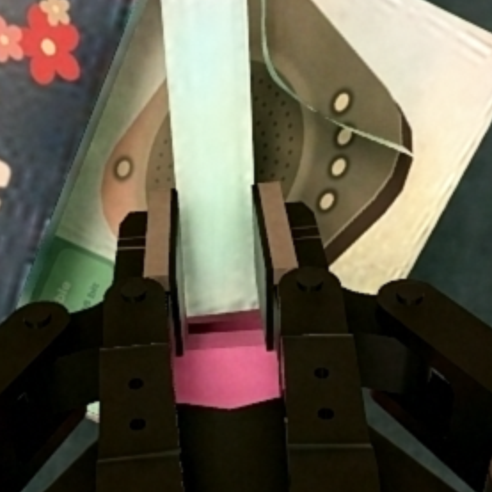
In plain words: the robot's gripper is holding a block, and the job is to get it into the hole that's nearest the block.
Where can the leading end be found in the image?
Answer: (221, 309)
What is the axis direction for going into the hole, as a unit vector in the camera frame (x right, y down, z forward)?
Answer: [0.06, 0.96, 0.27]
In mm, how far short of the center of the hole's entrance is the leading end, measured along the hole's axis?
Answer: 6.9 mm
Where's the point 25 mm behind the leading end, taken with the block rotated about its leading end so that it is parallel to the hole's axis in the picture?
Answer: (215, 210)
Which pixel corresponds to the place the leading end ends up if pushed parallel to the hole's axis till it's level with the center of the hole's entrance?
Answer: (223, 335)
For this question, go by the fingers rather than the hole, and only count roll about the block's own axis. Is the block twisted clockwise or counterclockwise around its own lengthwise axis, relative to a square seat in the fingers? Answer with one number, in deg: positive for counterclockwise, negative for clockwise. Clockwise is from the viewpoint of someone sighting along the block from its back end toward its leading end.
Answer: 2
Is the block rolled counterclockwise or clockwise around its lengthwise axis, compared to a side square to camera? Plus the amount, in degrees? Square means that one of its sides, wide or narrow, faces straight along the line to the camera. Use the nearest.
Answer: 2 degrees counterclockwise
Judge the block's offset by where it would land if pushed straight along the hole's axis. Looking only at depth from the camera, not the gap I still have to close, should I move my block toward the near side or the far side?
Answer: Toward the far side.
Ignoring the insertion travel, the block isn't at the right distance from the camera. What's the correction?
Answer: Move it farther from the camera.
